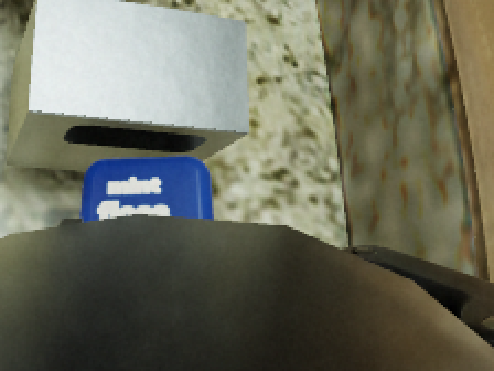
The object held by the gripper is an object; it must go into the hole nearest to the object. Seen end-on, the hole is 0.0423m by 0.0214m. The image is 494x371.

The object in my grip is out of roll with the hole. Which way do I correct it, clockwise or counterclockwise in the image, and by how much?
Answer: Clockwise, by 23°.
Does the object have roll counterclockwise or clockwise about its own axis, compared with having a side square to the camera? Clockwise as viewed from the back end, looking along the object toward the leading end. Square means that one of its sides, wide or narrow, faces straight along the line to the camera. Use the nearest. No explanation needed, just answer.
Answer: Counterclockwise
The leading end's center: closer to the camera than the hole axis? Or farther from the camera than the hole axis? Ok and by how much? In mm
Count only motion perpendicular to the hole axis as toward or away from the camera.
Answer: Unclear from this view: somewhere between 10 mm closer and 1 mm farther. I'd look again from closer, or from another side.
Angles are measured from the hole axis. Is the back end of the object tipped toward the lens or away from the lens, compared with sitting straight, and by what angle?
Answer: Toward the lens, 14°
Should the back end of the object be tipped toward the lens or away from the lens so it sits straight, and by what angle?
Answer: Away from the lens, 14°
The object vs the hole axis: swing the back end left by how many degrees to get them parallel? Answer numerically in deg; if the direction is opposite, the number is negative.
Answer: 0
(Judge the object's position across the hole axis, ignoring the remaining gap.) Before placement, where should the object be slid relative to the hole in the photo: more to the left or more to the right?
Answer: It should be slid more to the left.
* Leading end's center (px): [148, 164]
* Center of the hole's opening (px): [134, 139]
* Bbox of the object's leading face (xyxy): [94, 152, 201, 176]
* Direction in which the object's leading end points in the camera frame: [0.00, -0.89, 0.45]
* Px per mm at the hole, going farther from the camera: 0.9
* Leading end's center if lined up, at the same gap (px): [134, 169]
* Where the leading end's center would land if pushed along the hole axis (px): [148, 133]
